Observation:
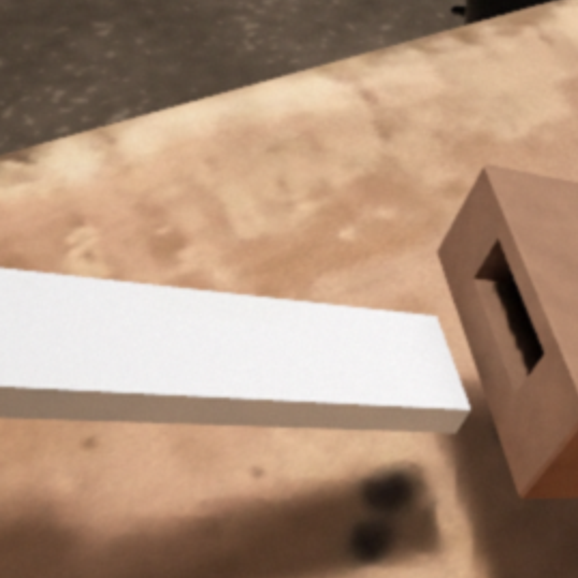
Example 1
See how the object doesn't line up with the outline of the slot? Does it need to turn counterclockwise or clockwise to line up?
clockwise

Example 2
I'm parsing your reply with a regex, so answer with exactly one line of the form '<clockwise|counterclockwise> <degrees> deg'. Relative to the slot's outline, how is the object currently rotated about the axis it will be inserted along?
counterclockwise 3.2 deg

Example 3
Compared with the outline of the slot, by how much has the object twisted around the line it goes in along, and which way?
Anticlockwise, 3.2°.

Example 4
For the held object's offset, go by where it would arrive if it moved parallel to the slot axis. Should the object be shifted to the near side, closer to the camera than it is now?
Yes

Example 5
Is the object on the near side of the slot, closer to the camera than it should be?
No

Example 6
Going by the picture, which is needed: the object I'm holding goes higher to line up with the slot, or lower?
higher
